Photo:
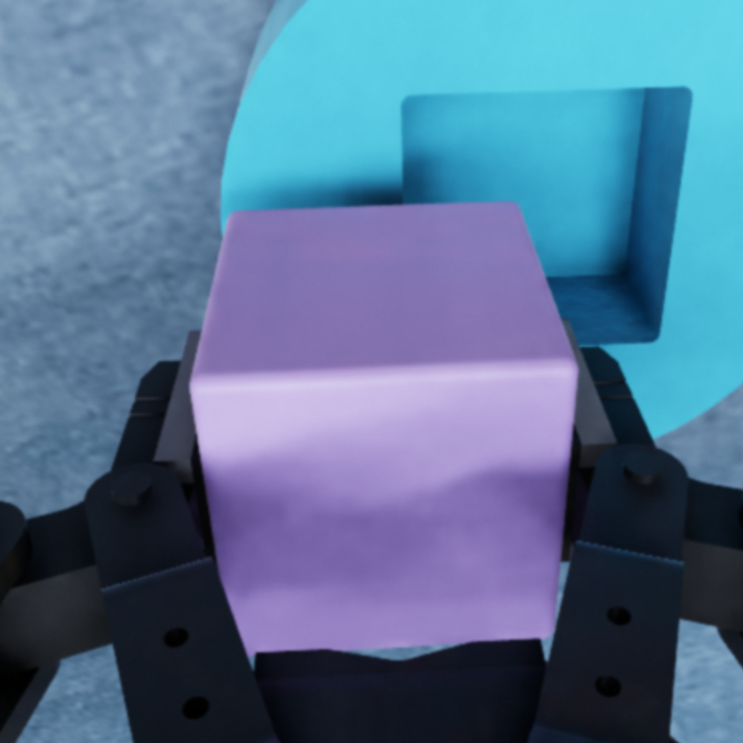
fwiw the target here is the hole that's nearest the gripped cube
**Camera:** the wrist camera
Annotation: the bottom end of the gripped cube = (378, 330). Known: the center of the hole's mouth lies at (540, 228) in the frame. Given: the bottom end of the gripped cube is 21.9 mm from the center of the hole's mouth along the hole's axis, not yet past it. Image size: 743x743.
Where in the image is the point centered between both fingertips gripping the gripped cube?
(382, 381)
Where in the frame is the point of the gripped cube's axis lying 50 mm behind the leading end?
(390, 521)
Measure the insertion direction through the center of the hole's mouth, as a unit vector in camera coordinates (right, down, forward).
[-0.06, -0.51, 0.86]
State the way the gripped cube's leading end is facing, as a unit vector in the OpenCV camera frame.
[-0.06, -0.51, 0.86]
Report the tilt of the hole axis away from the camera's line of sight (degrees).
28 deg
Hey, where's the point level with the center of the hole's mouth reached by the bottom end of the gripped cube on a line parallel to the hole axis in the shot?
(375, 273)
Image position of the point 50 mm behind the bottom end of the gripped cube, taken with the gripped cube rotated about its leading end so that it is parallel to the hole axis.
(388, 521)
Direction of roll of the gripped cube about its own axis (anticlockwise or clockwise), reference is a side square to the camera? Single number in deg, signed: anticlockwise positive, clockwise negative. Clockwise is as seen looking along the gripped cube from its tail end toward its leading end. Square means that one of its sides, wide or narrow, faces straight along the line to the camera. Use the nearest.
-1
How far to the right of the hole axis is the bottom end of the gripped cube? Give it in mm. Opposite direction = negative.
-34.4
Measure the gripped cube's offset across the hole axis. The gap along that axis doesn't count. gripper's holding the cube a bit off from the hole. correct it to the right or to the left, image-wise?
to the right
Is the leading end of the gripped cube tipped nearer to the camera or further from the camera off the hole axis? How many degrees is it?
0 deg
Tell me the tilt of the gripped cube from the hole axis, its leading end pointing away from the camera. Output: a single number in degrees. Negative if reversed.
0
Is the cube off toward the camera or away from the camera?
away from the camera
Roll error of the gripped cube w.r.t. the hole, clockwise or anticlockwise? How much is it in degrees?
0 deg
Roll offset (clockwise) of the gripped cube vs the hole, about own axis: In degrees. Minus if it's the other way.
0
